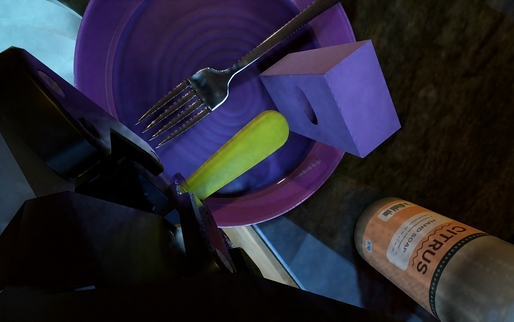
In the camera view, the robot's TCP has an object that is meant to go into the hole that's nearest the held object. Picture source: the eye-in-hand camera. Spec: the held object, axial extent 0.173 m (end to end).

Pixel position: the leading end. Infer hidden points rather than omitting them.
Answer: [285, 119]

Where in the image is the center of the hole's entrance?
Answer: [305, 105]

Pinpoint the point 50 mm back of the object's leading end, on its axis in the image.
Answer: [215, 172]

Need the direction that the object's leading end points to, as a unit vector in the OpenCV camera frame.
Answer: [0.78, -0.61, 0.11]

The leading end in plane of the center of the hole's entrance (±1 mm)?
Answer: no

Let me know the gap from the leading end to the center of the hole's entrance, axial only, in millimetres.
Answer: 13.7 mm

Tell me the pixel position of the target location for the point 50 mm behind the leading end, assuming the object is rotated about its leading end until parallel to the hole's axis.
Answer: [215, 172]

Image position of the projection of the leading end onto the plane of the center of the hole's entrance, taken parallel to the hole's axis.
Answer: [303, 105]

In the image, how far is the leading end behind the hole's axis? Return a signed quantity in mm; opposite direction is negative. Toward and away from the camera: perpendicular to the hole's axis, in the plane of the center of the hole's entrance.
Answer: +1.8

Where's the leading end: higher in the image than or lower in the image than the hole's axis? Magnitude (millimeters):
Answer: higher, 0.8 mm

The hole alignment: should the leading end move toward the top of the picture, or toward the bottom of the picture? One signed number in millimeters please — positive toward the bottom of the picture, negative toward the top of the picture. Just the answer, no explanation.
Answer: +0.8

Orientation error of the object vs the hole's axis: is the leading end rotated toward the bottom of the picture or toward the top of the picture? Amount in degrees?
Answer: up, 1 degree
